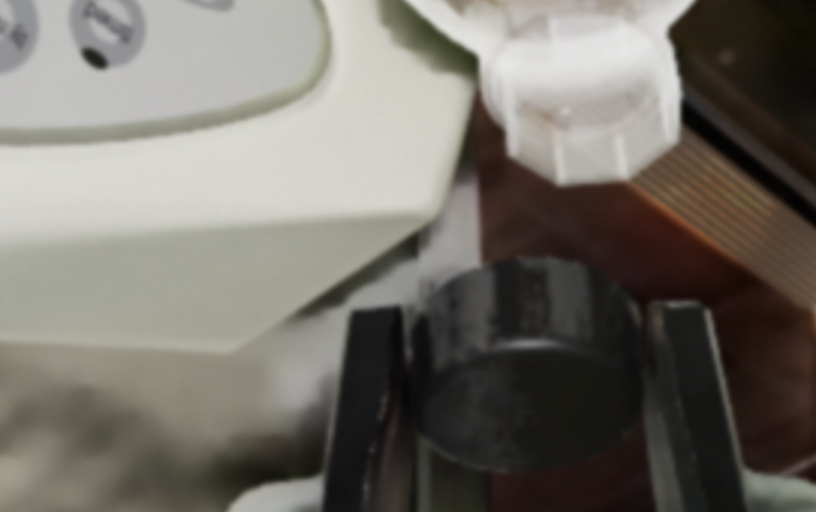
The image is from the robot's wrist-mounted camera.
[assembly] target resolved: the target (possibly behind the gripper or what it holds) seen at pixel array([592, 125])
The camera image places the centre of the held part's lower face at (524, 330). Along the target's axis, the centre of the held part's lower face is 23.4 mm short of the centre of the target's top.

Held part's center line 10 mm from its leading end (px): (527, 394)
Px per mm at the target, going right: 7.5
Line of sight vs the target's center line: 44.5 degrees
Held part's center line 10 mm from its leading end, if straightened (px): (528, 394)
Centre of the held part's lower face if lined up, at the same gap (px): (609, 259)
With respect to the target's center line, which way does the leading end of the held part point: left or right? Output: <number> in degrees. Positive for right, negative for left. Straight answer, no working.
0.6
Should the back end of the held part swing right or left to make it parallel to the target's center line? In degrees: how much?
0.6 degrees right
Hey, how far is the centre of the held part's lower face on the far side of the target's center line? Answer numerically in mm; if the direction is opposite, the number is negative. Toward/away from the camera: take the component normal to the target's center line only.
13
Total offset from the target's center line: 17 mm
